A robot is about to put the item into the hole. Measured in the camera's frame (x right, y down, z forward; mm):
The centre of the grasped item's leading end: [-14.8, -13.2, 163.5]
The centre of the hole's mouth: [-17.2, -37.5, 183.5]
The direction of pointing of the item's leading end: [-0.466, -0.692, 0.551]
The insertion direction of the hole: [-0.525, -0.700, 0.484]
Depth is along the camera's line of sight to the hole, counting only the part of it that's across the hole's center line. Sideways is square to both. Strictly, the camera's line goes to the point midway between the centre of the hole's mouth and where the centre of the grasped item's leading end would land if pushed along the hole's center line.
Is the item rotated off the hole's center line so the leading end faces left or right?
Right

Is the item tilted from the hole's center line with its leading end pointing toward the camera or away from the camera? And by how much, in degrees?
Away, 5°

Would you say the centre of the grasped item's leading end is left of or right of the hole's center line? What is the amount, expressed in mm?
Left, 12.5 mm

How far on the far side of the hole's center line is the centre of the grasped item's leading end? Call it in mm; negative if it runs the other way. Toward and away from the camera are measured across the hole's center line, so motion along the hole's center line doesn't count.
-7.6
